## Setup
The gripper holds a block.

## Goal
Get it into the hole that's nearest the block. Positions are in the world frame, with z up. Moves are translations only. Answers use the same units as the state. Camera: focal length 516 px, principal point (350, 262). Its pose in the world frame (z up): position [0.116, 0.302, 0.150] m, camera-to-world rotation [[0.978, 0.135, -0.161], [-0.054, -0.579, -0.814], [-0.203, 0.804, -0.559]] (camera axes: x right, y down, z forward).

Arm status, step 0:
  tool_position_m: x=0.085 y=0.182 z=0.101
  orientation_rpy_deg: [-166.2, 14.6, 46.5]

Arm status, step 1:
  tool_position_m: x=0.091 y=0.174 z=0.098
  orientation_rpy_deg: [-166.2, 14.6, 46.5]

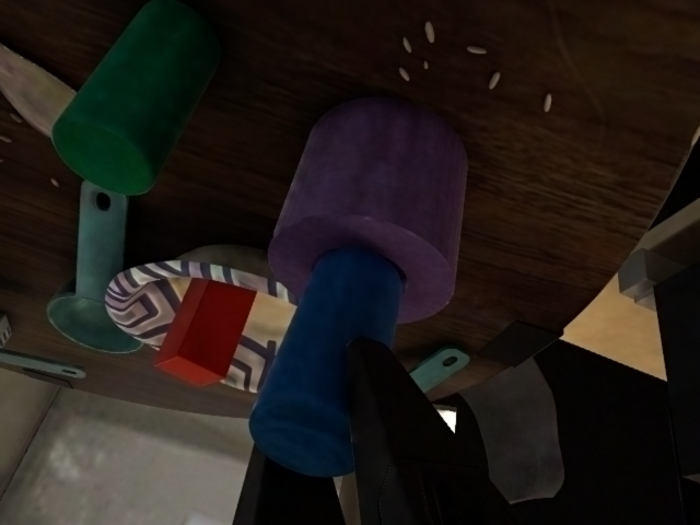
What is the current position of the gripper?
x=0.091 y=0.174 z=0.098
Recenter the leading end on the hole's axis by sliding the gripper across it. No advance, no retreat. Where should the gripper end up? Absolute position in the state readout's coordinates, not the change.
x=0.090 y=0.168 z=0.098
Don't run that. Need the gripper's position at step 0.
x=0.085 y=0.182 z=0.101
